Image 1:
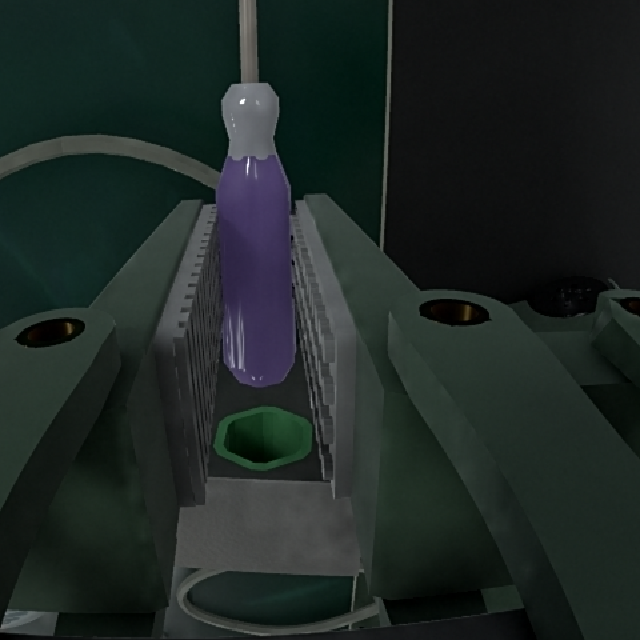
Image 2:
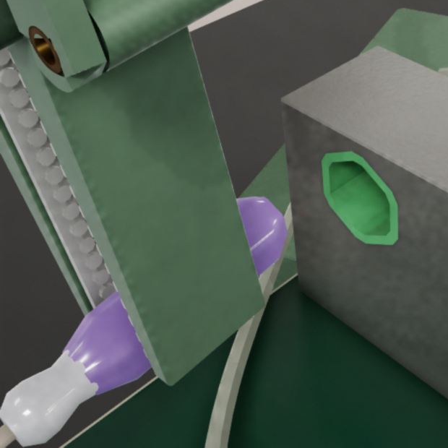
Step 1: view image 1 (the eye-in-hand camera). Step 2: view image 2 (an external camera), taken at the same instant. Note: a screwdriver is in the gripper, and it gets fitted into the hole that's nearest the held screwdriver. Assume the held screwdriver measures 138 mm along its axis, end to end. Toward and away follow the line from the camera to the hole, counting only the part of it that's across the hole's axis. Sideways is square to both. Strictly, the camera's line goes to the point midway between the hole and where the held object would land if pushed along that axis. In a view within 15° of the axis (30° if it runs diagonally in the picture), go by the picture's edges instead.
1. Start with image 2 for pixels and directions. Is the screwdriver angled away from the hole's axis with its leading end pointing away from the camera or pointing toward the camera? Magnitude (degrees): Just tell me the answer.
Toward, 4°
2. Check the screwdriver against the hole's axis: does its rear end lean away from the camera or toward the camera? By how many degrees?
Away, 4°
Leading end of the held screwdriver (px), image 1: (261, 376)
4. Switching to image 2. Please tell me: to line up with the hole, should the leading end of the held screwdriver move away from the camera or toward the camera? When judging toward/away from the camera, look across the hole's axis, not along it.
Away
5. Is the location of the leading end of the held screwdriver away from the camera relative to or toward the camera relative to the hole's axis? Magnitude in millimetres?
Toward, 6.9 mm
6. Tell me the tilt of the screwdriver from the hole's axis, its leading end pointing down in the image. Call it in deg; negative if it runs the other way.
-6
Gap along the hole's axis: 25.2 mm
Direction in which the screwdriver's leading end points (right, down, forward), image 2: [0.66, -0.51, 0.55]
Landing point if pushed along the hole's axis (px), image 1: (264, 462)
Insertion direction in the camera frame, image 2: [0.69, -0.40, 0.61]
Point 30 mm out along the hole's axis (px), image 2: (261, 265)
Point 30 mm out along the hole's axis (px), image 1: (260, 334)
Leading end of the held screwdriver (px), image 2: (270, 215)
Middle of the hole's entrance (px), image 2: (358, 198)
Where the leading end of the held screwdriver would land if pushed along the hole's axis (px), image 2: (353, 161)
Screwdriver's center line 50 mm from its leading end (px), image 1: (251, 144)
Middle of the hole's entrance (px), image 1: (263, 436)
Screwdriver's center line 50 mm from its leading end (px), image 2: (70, 381)
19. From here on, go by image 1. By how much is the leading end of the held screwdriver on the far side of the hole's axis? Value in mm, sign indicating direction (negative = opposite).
-10.5
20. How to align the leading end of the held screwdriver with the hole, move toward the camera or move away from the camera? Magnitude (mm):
Away, 10.5 mm
